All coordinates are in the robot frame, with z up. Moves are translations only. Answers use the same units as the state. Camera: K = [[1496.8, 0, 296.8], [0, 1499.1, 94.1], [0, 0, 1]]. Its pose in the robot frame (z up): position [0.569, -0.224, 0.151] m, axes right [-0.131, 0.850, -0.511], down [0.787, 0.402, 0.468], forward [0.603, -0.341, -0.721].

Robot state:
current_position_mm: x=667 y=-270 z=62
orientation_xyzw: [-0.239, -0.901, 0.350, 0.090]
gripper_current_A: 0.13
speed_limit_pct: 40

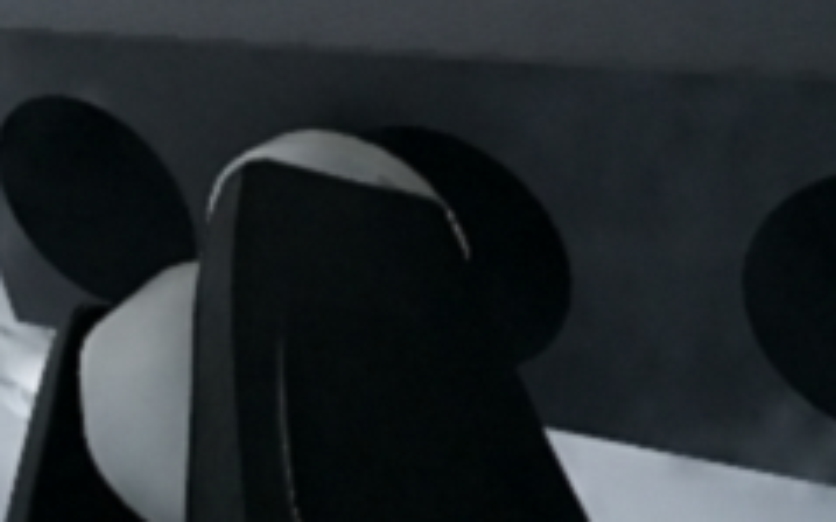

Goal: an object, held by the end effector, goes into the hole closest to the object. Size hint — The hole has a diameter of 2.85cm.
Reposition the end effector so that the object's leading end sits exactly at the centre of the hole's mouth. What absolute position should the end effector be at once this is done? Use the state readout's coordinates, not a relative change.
x=666 y=-262 z=58
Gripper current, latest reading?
0.13 A
